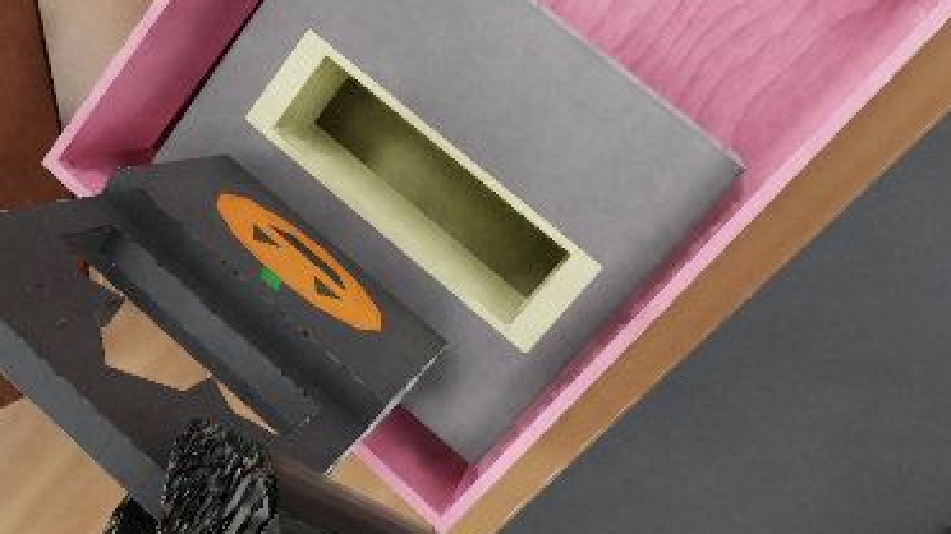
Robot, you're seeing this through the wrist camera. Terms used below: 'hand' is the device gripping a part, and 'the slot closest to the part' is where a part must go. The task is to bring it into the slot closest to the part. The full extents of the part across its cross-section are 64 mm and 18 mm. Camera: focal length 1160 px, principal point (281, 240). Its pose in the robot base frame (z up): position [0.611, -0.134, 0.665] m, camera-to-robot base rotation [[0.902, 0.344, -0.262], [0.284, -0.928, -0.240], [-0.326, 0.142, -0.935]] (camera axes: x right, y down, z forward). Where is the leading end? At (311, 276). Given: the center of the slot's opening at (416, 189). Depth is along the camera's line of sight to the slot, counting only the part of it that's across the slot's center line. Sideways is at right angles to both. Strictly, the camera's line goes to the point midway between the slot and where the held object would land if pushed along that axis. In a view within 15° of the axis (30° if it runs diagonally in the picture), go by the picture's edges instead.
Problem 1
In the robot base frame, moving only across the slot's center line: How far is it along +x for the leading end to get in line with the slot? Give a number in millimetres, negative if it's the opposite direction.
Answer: +16
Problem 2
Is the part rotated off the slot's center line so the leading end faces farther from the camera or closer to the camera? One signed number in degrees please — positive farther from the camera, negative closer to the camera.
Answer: 0
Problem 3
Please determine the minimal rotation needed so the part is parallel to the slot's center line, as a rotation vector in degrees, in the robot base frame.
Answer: [1, 1, 0]
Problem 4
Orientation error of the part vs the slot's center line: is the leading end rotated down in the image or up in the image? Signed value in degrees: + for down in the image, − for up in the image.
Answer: +1
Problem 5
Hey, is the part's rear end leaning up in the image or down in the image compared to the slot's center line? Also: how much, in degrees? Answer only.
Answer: up, 1 degree
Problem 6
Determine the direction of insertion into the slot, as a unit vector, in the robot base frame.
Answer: [0.00, 0.00, -1.00]
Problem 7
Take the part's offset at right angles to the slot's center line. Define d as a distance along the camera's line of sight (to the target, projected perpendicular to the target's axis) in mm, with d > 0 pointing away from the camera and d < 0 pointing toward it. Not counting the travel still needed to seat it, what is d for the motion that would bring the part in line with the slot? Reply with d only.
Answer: -29
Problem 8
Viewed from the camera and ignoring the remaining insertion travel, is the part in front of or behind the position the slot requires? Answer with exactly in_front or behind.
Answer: behind
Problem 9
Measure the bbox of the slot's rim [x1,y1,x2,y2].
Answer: [270, 54, 572, 327]
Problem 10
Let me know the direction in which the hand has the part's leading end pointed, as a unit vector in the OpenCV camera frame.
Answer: [0.34, -0.12, 0.93]
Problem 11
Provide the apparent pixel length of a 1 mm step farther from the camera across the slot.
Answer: 4.6
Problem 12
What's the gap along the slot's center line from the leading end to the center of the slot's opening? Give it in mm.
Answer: Can't tell exactly from nearly end-on: about 0 to 19 mm. A look from the side would help.
